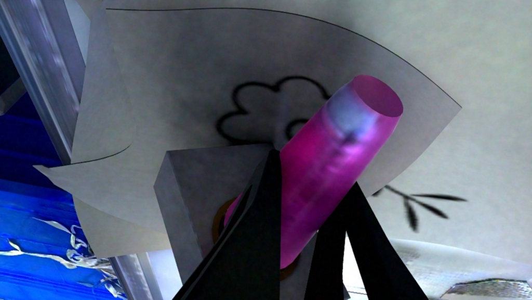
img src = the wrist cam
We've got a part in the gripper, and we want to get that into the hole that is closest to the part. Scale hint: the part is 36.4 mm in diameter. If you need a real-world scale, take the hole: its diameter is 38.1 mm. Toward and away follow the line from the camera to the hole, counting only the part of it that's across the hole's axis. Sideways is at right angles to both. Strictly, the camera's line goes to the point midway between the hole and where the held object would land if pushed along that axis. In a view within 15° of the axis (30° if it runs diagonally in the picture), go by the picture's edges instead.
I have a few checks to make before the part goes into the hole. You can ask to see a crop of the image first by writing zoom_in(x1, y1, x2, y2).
zoom_in(120, 20, 400, 300)
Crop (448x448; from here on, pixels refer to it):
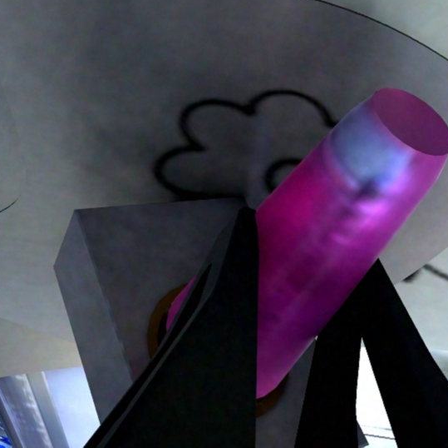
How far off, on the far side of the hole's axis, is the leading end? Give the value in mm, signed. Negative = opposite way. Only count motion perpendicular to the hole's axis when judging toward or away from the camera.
-2.9
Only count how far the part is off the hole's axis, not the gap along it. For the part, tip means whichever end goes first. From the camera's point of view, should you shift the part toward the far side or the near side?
The far side
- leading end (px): (229, 336)
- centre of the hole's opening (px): (220, 346)
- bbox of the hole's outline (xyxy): [157, 289, 279, 411]
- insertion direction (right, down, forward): [-0.40, 0.61, 0.68]
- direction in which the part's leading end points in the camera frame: [-0.40, 0.61, 0.69]
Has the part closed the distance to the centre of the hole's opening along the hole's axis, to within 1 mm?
no
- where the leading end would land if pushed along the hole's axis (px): (215, 353)
